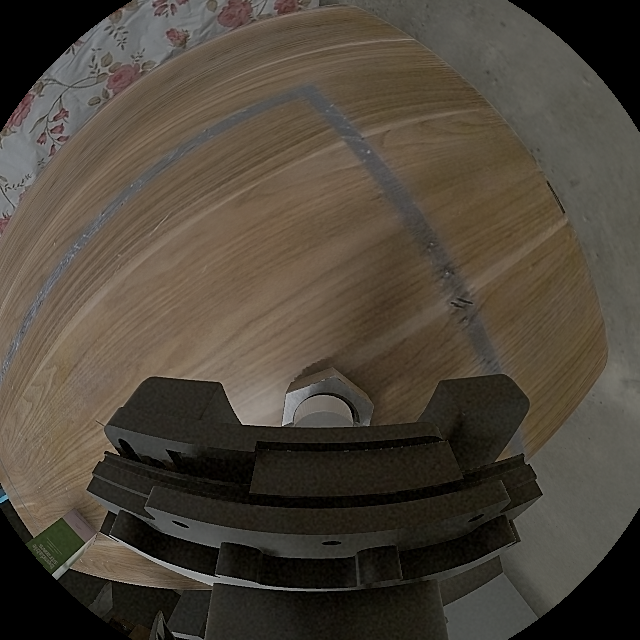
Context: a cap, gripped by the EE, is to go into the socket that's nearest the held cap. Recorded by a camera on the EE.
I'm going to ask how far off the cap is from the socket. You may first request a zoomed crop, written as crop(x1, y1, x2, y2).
crop(250, 330, 390, 470)
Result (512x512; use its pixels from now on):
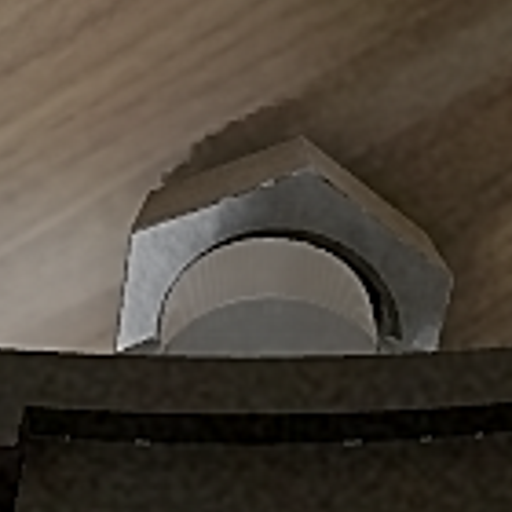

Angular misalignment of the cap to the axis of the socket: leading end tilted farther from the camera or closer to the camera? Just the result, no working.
Closer

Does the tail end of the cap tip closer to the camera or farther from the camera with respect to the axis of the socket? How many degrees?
Farther, 13 degrees

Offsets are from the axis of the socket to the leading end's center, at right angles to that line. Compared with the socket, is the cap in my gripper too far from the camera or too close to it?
It's too close to the camera.

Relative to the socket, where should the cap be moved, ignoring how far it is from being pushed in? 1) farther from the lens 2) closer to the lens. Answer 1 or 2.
1

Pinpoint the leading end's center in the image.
(267, 326)

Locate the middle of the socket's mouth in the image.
(278, 344)

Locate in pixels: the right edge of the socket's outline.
(390, 337)

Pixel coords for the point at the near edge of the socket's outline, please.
(274, 238)

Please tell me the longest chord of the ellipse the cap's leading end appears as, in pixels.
209 px

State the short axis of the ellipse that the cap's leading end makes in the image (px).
167 px

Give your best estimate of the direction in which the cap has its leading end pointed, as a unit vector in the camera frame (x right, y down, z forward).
[-0.01, -0.22, 0.98]

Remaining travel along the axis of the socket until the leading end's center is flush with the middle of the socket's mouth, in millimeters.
6 mm

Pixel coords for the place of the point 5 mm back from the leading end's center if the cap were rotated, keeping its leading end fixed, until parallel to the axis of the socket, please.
(267, 337)

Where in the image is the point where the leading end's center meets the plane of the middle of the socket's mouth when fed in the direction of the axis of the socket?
(267, 315)

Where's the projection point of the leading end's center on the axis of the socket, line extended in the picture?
(279, 355)

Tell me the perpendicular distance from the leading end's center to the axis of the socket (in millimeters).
6 mm
